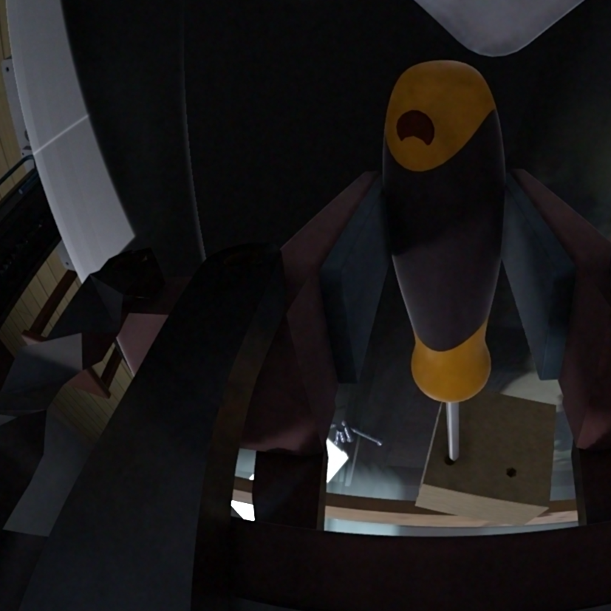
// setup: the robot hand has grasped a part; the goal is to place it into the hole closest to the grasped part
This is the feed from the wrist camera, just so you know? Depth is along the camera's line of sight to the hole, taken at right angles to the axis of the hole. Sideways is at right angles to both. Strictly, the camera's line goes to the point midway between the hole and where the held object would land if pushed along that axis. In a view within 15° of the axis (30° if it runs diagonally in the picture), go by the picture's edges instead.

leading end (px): (454, 459)
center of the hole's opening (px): (449, 460)
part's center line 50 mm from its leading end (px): (453, 419)
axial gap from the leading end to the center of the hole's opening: 1.7 mm
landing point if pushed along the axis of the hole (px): (453, 460)
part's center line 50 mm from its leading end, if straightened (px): (471, 421)
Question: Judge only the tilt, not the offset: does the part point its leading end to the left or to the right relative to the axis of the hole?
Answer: right
